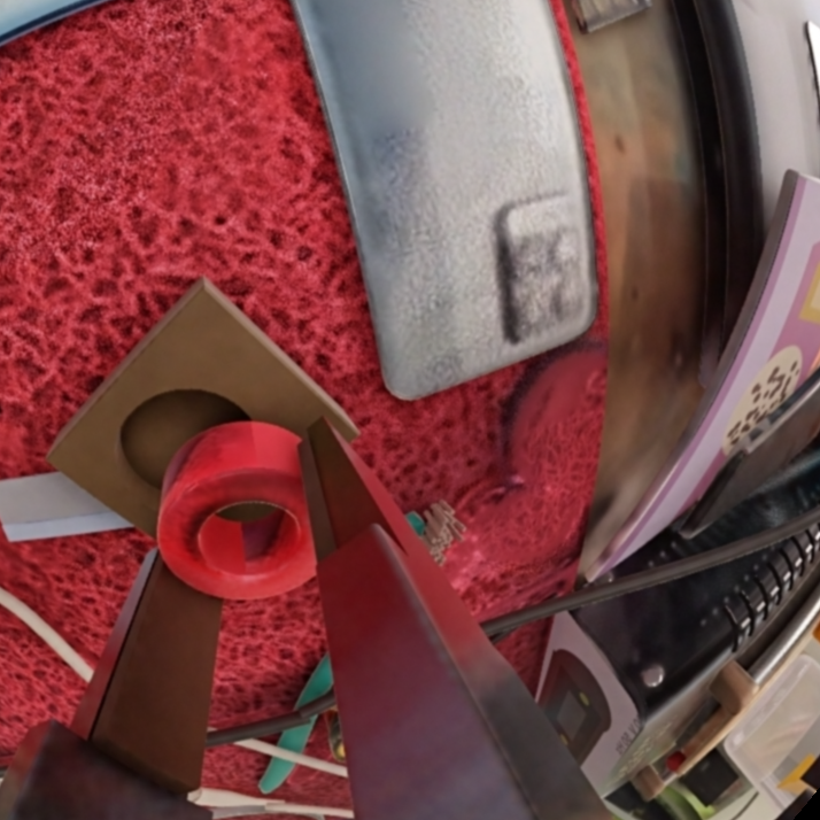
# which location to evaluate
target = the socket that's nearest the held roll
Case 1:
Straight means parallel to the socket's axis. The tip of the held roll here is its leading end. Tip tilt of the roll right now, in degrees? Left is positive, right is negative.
-3°

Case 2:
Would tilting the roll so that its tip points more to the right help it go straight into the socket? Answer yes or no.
no

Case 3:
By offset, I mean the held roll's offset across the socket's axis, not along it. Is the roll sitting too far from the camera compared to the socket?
Yes

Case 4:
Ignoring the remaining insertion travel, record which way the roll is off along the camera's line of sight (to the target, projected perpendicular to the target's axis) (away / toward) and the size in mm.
Away, 1.4 mm

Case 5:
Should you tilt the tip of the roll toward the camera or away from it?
away

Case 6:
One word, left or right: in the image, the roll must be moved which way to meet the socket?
left

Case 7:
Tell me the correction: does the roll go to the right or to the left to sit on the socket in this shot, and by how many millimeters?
To the left, 10.4 millimeters
